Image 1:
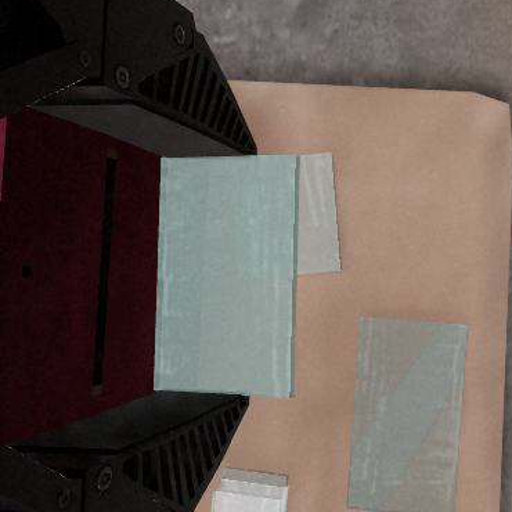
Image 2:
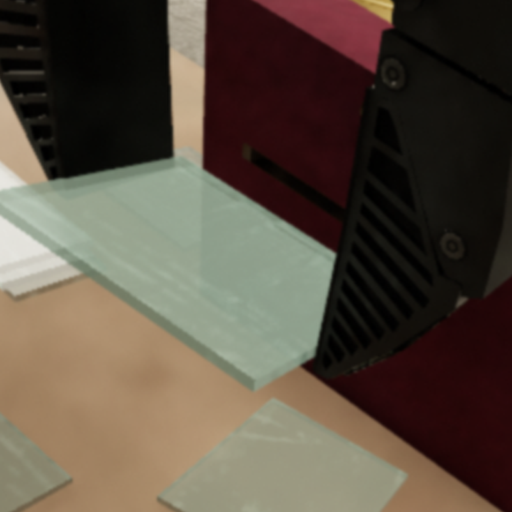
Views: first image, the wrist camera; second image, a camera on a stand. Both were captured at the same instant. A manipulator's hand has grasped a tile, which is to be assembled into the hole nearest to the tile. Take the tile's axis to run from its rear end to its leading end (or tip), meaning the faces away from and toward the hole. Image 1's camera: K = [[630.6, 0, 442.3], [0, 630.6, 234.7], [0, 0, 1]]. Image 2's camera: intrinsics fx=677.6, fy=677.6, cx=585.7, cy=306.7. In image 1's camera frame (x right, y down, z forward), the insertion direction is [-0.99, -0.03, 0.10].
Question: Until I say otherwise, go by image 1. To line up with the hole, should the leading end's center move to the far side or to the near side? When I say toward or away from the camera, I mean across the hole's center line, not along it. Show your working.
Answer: Image 1: leading end at [160, 272], hole at [104, 270]
Image 2: leading end at [287, 228], hole at [347, 218]
Let g be the gap along the axis, d the offset away from image 1's camera, and s the offset downward in image 1
s ≈ -0.1 mm
In image 1 it looks 15.3 mm out along the axis: 0.83 g + 0.56 d = 15.3
In image 2 it looks -3.5 mm across the axis (down is positive): 0.64 d - 0.77 s = -3.5
Solving: g = 22.2 mm, d = -5.6 mm
Final answer: far side

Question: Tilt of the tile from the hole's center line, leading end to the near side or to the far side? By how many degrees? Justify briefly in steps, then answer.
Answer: Leading end at [160, 272]
30 mm back along its center line: [250, 274]
If it were straight, that would be at [254, 276]
The difference has a component of 3.8 px to the near side
At about 1.32 px/mm, that's 3.8 / 1.32 = 2.9 mm
Its rear end leans asin(2.9 / 30) = 6° that way, so its leading end points to the far side
Final answer: far side, 6°
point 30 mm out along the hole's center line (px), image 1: [193, 274]
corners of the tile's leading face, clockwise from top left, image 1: [161, 157], [167, 158], [159, 388], [153, 390]
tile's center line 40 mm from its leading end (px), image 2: [135, 281]
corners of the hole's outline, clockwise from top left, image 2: [251, 147], [453, 280], [449, 293], [250, 161]
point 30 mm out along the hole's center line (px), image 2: [259, 257]
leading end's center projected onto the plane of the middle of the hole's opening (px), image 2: [351, 202]
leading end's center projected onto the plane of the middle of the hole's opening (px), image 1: [93, 270]

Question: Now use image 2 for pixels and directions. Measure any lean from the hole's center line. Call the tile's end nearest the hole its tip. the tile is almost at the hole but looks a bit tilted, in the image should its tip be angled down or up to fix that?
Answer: its tip should be angled up.

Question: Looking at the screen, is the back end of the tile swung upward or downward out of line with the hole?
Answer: upward
